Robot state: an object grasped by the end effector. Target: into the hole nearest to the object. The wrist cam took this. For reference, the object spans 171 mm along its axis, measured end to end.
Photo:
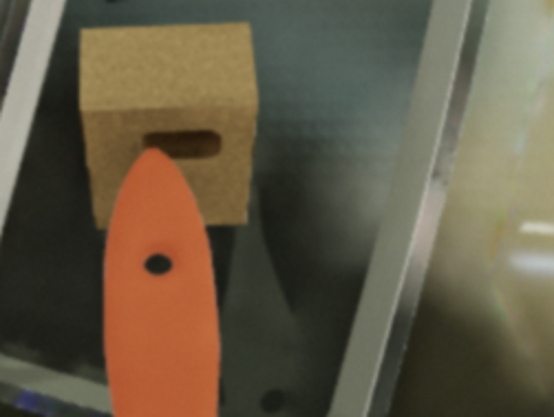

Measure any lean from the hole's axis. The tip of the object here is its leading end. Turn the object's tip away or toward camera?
away

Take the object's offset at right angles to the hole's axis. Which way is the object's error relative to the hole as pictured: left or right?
Left
